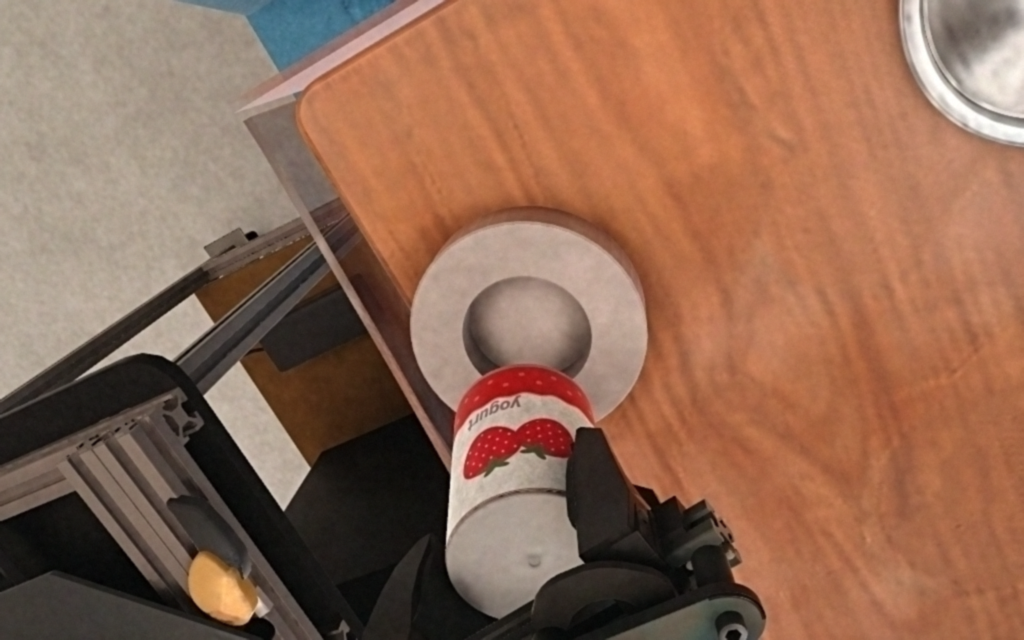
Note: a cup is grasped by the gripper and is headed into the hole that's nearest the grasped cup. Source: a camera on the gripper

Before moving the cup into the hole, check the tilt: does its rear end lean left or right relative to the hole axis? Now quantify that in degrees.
right, 10°

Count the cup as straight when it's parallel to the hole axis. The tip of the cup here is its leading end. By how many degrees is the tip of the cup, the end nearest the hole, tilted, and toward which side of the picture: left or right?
10° to the left

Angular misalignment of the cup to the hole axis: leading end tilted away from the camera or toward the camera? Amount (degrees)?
toward, 2°

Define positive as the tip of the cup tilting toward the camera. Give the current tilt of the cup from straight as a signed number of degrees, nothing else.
2

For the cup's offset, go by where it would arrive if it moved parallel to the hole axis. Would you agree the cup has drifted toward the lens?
No

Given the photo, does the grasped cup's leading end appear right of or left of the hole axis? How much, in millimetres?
right, 6 mm
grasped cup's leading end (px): [523, 421]
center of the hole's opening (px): [526, 337]
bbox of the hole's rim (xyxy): [462, 276, 591, 394]
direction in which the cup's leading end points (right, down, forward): [-0.03, -0.47, 0.88]
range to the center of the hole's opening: 26.7 cm
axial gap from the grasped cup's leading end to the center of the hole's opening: 31 mm
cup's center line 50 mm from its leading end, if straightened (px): [502, 521]
